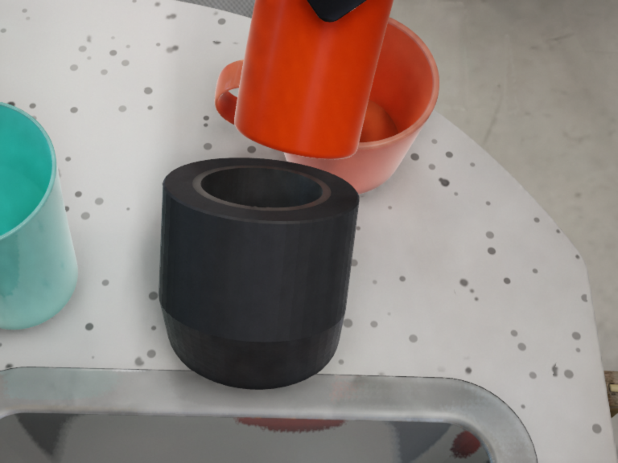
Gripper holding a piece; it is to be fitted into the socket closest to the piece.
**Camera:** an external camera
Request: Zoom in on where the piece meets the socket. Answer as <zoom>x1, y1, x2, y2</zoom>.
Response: <zoom>100, 0, 470, 370</zoom>
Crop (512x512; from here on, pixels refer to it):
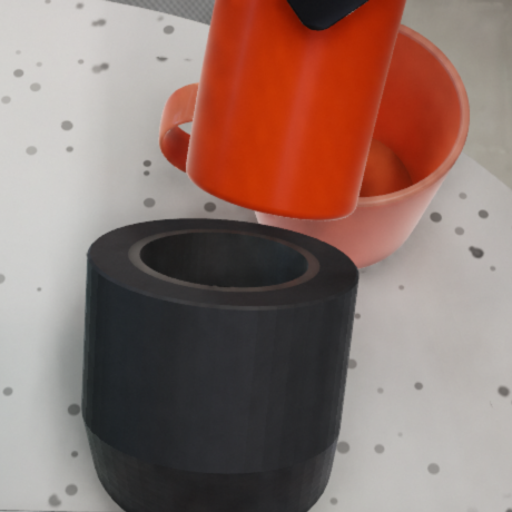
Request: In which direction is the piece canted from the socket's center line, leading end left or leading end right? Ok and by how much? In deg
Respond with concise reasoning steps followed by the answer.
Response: Leading end at (269, 193)
30 mm back along its center line: (305, 40)
If it were straight, that would be at (284, 37)
The difference has a component of 21.6 px right
At about 5.37 px/mm, that's 21.6 / 5.37 = 4.0 mm
Its back end leans asin(4.0 / 30) = 8° that way, so its leading end points left
So: left, 8°
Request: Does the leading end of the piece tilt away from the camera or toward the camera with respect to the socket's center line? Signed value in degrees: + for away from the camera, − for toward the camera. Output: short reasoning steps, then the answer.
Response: Leading end at (269, 193)
30 mm back along its center line: (305, 40)
If it were straight, that would be at (284, 37)
The difference has a component of 0.5 px away from the camera
At about 0.81 px/mm, that's 0.5 / 0.81 = 0.6 mm
Its back end leans asin(0.6 / 30) = 1° that way, so its leading end points toward the camera
So: -1
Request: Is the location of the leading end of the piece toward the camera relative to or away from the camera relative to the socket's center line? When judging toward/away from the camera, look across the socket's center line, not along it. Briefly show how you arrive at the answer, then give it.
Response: Leading end at (269, 193), socket at (224, 258)
Gap along the axis ≈ 19.0 mm
Pushed straight in, it lands at (261, 285)
Its miss has a component of 23.9 px toward the camera
Scale that way ≈ 1.59 px/mm
Offset = 23.9 / 1.59 = 15.0 mm
So: toward
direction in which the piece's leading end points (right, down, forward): [-0.23, 0.91, 0.33]
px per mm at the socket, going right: 4.7
